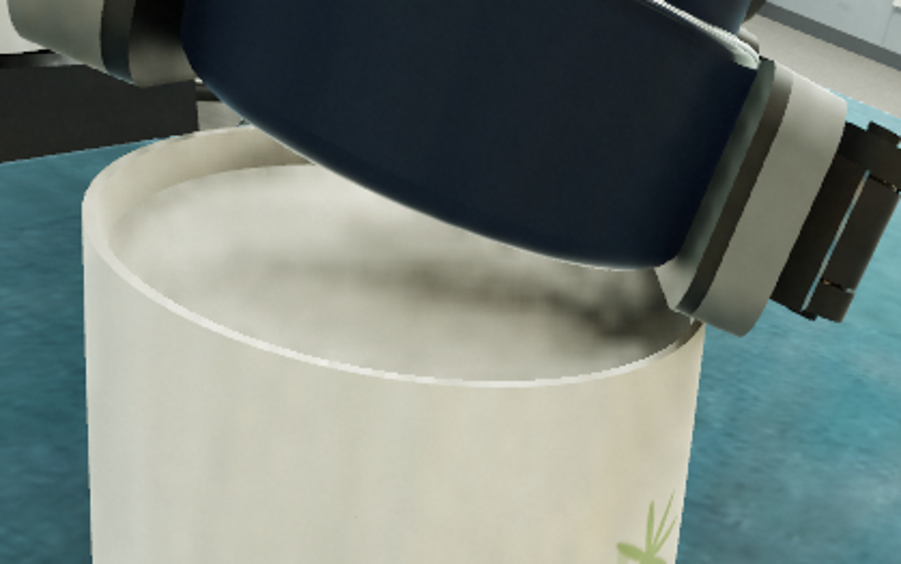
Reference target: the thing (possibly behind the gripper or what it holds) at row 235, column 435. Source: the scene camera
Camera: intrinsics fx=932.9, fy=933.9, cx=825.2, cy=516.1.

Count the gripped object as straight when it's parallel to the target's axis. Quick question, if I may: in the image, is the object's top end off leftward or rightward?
It is off 13° rightward.
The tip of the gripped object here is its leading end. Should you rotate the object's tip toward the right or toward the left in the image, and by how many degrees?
Toward the right, 13°
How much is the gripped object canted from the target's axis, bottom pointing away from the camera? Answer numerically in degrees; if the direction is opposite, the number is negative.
-6
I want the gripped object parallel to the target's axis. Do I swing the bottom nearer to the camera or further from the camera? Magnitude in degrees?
6° further
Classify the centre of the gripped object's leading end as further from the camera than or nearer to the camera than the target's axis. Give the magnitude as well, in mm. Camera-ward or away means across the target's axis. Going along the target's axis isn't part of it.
2.8 mm nearer
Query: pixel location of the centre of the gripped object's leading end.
x=455, y=164
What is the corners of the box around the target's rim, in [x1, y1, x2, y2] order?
[97, 128, 699, 382]
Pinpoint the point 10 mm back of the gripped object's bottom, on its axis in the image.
x=491, y=52
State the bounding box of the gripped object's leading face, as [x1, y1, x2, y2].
[180, 47, 671, 280]
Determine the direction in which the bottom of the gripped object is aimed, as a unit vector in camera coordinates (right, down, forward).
[-0.46, 0.80, 0.38]
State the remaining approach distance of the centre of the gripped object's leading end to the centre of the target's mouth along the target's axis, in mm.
8.2 mm
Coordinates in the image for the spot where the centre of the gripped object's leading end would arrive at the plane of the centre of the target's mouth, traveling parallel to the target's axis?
x=449, y=250
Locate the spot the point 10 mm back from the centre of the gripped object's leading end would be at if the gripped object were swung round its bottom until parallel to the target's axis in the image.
x=463, y=45
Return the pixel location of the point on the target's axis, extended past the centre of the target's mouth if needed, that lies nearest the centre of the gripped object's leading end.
x=440, y=150
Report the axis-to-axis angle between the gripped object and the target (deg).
14
